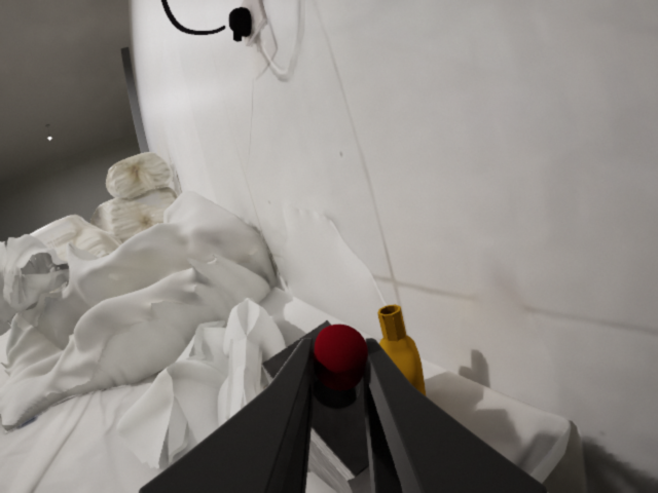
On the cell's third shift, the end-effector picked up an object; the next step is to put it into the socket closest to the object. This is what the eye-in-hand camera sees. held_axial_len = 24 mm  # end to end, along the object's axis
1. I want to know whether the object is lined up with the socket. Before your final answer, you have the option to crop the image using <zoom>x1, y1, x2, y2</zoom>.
<zoom>270, 310, 420, 460</zoom>
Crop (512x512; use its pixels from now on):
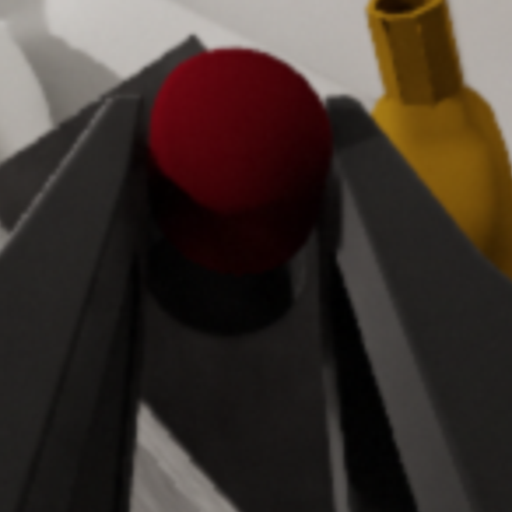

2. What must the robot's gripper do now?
Swing the object's rear end 4° left and 8° to the far side, pivoting on its leading end. Move the object 0.13 cm to the near side. Then slide it straight in.
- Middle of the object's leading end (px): (233, 191)
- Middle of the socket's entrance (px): (220, 257)
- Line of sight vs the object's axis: 14°
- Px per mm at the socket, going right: 8.8
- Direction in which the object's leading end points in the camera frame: [-0.08, 0.55, 0.83]
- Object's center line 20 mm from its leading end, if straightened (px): (246, 107)
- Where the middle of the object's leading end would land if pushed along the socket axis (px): (224, 247)
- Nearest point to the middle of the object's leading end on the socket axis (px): (228, 203)
